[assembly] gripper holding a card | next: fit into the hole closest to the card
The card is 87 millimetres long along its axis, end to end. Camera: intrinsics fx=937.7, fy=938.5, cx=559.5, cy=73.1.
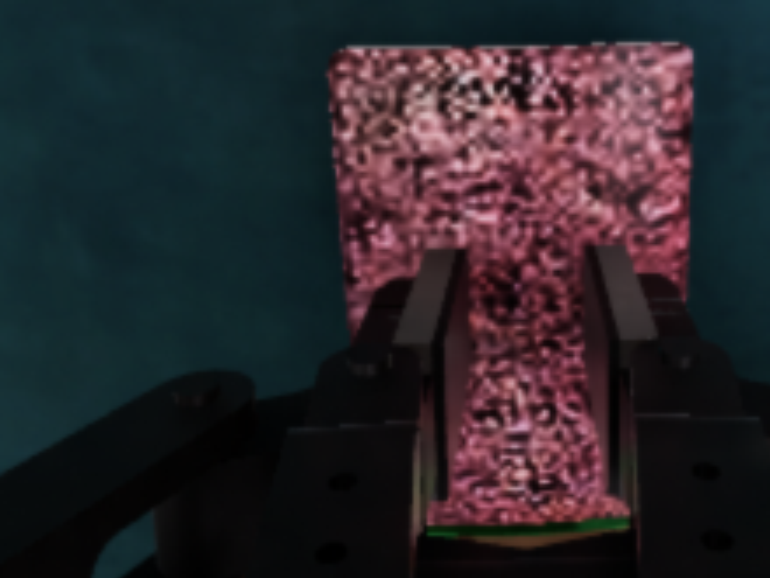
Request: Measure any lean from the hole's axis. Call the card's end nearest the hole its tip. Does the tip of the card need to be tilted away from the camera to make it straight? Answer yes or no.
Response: yes

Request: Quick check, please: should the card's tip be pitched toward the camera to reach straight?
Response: No

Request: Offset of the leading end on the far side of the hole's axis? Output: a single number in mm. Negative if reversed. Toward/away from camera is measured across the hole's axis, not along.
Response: +1

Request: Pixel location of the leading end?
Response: (522, 519)

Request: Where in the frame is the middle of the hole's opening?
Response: (519, 525)

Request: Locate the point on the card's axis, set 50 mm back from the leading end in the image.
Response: (516, 266)

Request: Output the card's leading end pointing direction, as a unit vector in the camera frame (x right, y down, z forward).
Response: [0.01, 0.96, 0.27]

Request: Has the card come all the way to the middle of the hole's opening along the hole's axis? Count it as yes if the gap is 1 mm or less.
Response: yes

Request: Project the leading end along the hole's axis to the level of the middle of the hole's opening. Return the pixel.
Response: (523, 522)
